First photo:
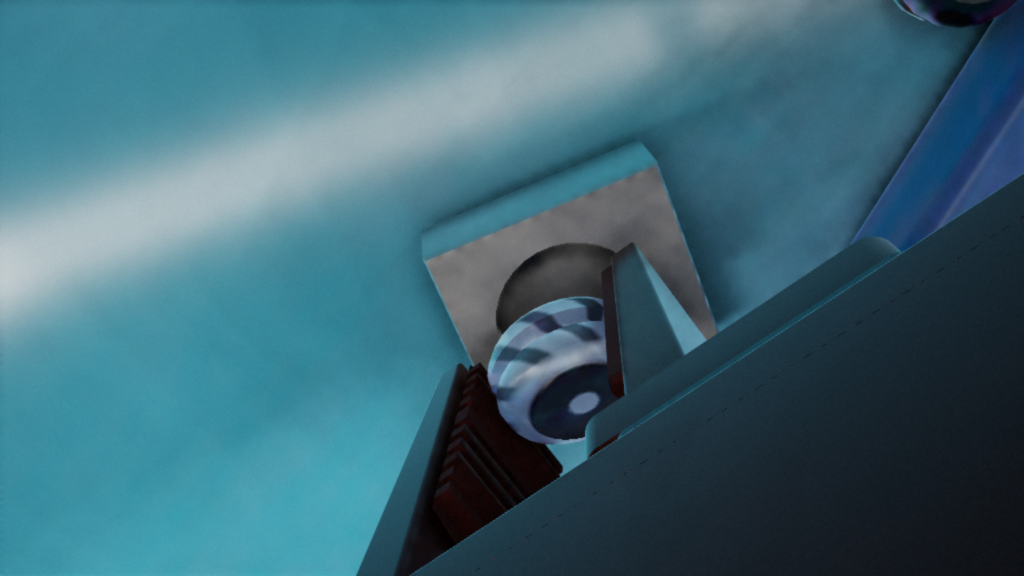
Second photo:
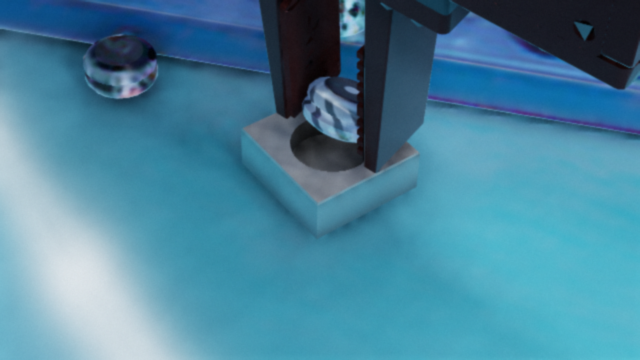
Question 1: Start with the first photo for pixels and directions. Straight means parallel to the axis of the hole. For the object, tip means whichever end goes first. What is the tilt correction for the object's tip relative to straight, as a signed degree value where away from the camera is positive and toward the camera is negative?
+25°

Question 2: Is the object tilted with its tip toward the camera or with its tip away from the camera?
It's tilted 25° with its tip toward the camera.

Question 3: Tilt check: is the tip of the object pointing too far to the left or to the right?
left

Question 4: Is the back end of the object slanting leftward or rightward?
It slants rightward.

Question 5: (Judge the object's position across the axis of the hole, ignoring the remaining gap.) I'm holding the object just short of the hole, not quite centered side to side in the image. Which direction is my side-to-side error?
Leftward.
